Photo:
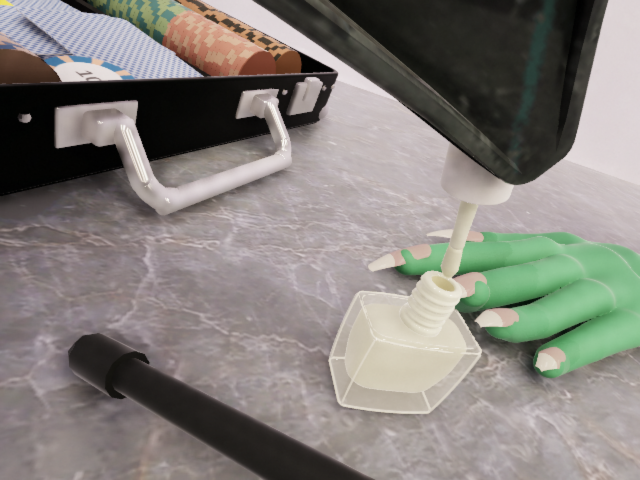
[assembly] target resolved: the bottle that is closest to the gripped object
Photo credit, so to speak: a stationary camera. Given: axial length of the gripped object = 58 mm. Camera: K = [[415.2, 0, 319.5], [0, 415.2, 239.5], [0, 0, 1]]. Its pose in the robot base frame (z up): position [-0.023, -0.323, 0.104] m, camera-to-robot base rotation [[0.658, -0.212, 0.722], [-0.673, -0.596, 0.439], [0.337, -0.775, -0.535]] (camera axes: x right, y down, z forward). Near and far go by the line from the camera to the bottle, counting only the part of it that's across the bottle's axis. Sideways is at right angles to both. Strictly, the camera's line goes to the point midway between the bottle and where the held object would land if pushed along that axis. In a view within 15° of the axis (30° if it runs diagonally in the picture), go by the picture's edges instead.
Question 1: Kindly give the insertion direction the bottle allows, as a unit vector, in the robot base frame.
[0.00, 0.00, -1.00]
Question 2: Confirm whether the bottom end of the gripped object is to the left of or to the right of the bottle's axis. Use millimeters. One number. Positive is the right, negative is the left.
0
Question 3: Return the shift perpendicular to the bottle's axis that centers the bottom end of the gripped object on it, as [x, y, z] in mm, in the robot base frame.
[-0.3, -0.4, 0.0]
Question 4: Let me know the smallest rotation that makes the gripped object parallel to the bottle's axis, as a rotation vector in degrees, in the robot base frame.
[10, 14, 0]
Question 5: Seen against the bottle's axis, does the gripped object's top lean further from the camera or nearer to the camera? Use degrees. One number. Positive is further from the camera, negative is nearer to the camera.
-11.8
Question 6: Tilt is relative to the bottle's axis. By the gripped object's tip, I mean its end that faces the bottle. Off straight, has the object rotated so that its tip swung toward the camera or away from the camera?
Away from the camera
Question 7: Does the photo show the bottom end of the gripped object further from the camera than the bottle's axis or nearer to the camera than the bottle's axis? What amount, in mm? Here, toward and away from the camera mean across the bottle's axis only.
0 mm
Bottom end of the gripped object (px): [447, 275]
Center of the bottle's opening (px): [443, 283]
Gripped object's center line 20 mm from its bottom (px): [466, 213]
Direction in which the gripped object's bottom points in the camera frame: [-0.04, 0.80, 0.60]
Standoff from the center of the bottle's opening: 2 mm
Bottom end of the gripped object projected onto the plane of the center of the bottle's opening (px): [442, 281]
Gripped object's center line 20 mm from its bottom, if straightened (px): [488, 215]
